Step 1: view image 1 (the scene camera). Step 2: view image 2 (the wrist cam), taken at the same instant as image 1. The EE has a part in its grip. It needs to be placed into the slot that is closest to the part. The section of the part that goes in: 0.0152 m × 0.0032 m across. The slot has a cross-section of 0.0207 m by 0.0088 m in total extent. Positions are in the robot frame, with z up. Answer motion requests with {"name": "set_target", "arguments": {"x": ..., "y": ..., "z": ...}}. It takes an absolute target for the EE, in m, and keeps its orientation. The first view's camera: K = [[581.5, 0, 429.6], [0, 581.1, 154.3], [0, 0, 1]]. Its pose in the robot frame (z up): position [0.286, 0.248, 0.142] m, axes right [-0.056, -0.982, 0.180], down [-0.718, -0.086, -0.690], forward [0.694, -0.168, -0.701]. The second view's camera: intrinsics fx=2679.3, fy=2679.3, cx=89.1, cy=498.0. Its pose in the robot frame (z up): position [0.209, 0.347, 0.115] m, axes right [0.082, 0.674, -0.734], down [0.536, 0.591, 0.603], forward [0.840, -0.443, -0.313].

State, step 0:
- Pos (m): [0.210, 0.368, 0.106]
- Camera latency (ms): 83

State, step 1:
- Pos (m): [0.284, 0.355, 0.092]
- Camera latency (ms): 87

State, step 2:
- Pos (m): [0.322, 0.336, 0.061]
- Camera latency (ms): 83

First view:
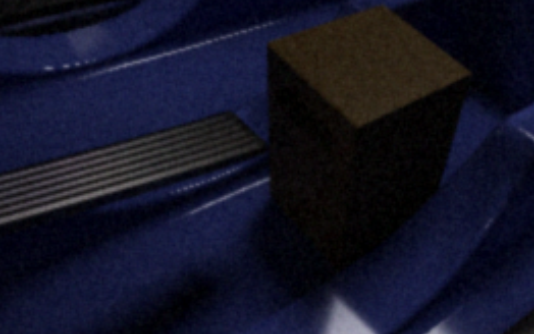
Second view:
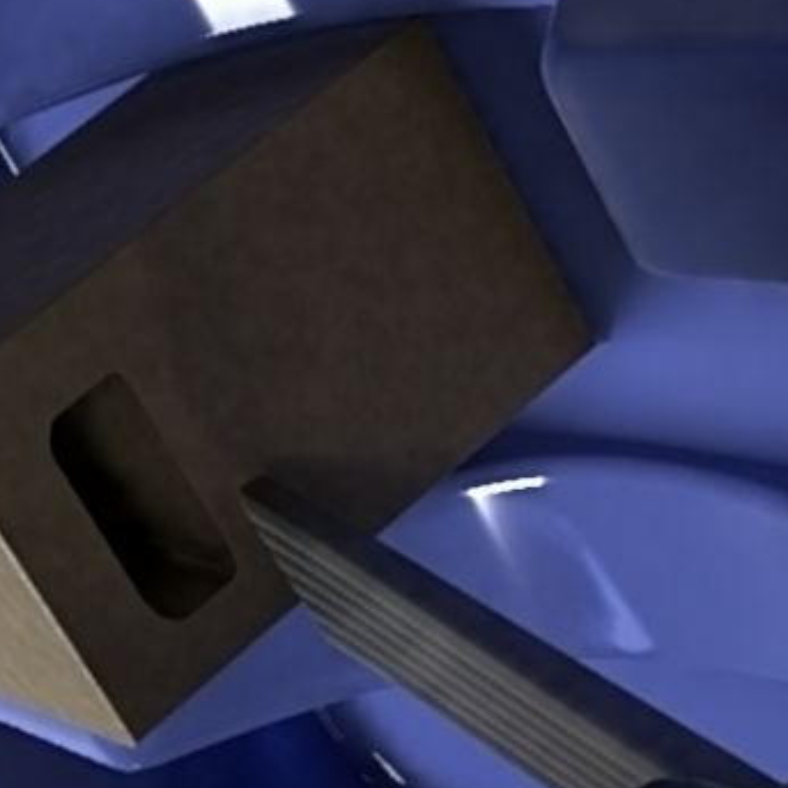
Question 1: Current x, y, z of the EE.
[0.322, 0.336, 0.061]
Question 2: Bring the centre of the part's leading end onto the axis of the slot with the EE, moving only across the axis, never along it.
{"name": "set_target", "arguments": {"x": 0.316, "y": 0.331, "z": 0.065}}
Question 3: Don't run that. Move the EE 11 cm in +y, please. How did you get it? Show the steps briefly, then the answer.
Now at [0.322, 0.336, 0.061]
Move by [0.000, 0.110, 0.000]
x: 0.322 + 0.000 = 0.322
y: 0.336 + 0.110 = 0.446
z: 0.061 + 0.000 = 0.061
Answer: {"name": "set_target", "arguments": {"x": 0.322, "y": 0.446, "z": 0.061}}
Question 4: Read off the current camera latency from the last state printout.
83 ms
